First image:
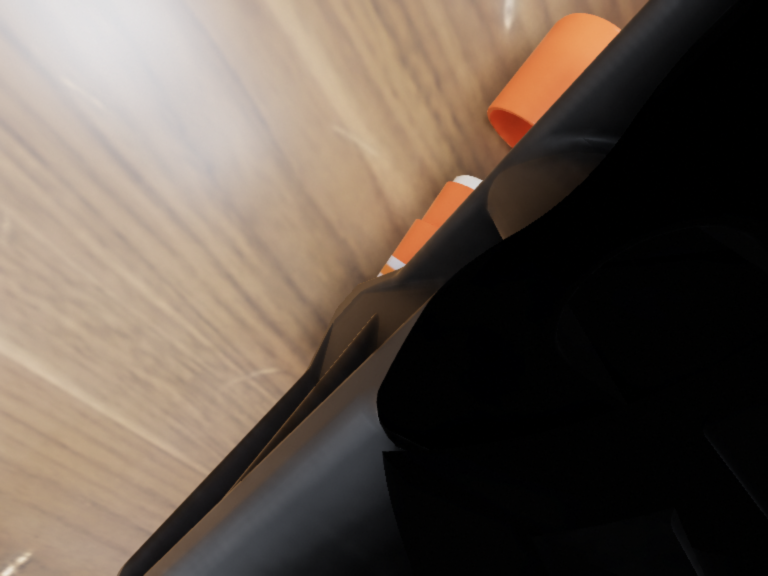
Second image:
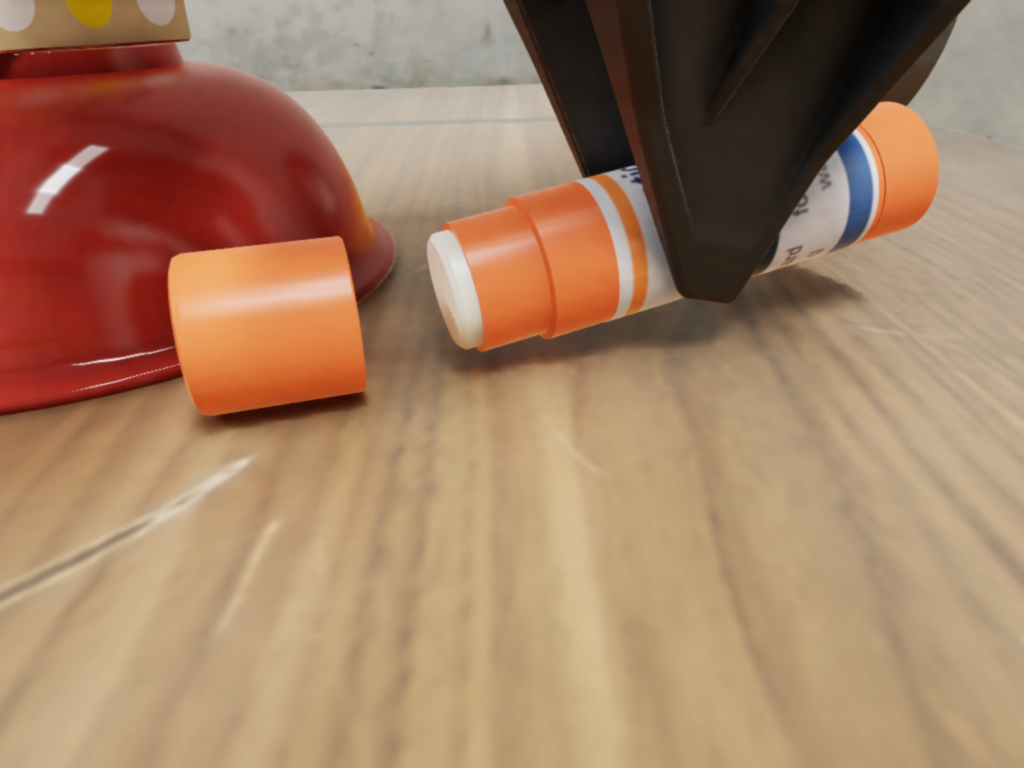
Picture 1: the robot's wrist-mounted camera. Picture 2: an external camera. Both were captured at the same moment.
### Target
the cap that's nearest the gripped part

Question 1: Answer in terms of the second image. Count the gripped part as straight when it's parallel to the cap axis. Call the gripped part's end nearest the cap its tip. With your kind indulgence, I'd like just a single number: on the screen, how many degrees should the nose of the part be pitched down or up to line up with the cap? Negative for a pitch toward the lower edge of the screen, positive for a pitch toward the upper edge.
+8.2°
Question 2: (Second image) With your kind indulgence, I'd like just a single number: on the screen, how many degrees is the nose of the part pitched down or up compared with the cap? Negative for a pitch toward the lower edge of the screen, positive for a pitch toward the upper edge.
-8.2°
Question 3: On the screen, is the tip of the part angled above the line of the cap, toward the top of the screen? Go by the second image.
No
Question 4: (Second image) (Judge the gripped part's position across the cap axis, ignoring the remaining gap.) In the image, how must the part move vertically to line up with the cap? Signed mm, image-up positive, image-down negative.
-1.4 mm
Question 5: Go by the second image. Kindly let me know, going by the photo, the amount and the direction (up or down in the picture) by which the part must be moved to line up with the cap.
Down, 1.4 mm
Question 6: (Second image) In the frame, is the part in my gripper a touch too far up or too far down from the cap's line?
up
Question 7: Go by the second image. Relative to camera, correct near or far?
Near
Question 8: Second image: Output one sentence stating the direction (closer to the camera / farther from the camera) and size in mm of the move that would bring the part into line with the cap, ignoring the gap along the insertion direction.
Move it 1.2 mm closer to the camera.
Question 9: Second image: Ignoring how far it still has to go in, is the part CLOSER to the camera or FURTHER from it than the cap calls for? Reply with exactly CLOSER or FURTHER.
FURTHER
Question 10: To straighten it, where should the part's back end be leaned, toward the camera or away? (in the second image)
It should be leaned away from the camera.
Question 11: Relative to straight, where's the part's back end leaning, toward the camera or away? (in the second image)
It's leaning toward the camera.
